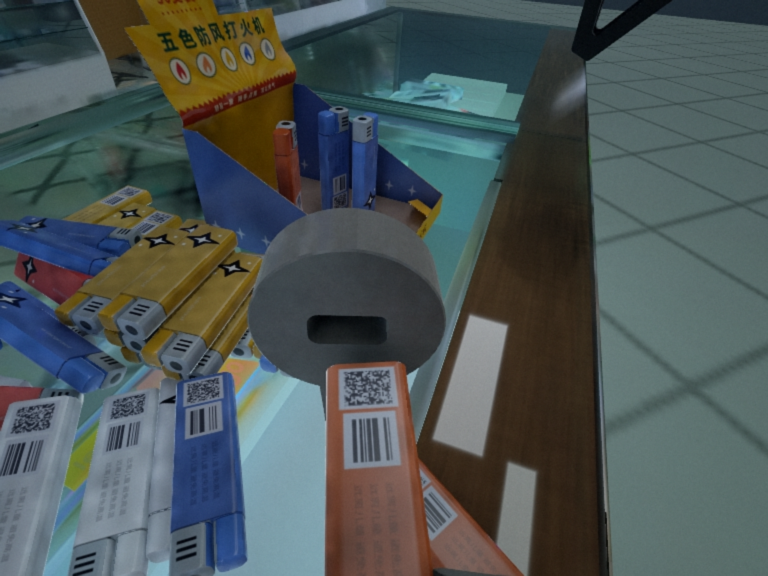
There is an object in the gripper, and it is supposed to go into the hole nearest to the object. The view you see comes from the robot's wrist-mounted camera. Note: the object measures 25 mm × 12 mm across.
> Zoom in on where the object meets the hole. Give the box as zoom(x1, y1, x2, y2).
zoom(160, 140, 580, 560)
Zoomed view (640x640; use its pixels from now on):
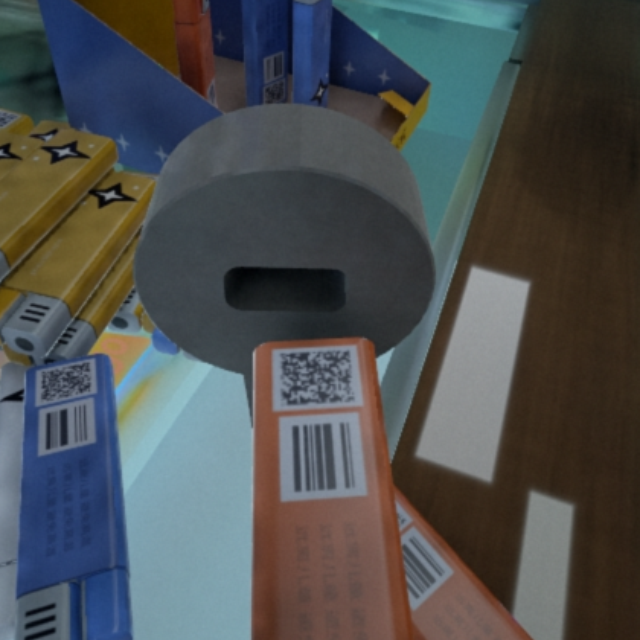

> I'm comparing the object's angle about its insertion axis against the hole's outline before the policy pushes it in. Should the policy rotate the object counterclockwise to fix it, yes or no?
No.

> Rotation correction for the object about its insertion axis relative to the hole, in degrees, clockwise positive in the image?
+2

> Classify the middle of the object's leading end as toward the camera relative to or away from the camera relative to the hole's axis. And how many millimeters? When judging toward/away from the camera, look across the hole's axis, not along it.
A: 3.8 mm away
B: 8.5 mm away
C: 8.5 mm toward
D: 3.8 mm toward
B

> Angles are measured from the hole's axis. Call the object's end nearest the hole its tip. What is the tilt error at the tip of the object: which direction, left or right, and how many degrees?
Left, 3°

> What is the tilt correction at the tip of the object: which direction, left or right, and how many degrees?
Right, 3°

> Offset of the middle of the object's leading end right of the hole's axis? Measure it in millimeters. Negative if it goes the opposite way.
6.1

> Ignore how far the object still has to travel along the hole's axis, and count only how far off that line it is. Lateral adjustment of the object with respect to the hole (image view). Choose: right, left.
Left

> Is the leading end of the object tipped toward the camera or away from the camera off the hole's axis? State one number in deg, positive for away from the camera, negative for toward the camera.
-7

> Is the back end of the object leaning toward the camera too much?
No

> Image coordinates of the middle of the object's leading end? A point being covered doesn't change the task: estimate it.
x=314, y=353

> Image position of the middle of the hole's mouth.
x=286, y=290

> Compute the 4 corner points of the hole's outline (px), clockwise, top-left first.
x=222, y=266, x=350, y=269, x=345, y=312, x=225, y=310

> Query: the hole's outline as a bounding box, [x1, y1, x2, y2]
[222, 266, 350, 312]

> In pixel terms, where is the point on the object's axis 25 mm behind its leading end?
x=321, y=471

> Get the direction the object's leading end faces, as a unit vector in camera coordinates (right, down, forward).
[-0.08, -0.73, 0.68]

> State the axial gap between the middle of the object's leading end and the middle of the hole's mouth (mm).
10.2 mm

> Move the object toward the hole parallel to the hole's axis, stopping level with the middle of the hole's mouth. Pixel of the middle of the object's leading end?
x=314, y=317
